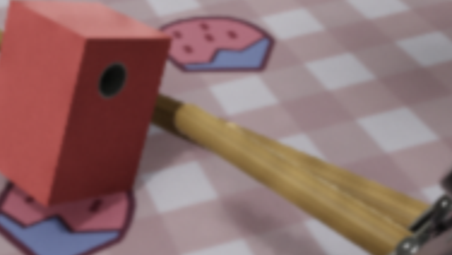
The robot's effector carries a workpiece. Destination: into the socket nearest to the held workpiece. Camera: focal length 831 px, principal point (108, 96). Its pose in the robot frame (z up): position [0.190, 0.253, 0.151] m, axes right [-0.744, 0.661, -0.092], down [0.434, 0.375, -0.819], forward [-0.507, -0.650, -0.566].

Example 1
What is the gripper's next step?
Swing the workpiece's tail end 3° toward the top of the picture and 4° to the near side, pivoting on its leading end. Move the workpiece 1 mm toward the bottom of the picture. Then guide it straight in.
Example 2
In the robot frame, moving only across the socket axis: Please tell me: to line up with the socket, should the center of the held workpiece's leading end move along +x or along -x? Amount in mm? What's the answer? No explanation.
0 mm
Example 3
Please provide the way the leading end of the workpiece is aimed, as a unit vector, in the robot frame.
[0.01, -1.00, 0.08]
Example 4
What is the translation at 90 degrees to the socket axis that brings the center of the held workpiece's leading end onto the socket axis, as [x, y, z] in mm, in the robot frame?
[0.5, 0.0, -0.3]
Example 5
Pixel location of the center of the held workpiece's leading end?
(181, 114)
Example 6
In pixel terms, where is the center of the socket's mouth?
(112, 80)
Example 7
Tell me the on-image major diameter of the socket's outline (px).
35
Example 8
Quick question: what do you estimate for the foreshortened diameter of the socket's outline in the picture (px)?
22
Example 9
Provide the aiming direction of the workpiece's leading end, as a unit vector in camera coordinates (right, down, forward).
[-0.67, -0.44, 0.60]
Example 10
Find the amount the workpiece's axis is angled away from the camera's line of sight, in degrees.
58
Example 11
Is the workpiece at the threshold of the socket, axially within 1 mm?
No
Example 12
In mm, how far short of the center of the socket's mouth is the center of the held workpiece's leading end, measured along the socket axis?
17 mm
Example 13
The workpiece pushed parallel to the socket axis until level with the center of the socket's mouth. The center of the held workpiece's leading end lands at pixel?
(114, 77)
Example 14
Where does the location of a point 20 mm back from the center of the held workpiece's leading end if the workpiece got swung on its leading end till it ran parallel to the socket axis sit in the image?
(274, 164)
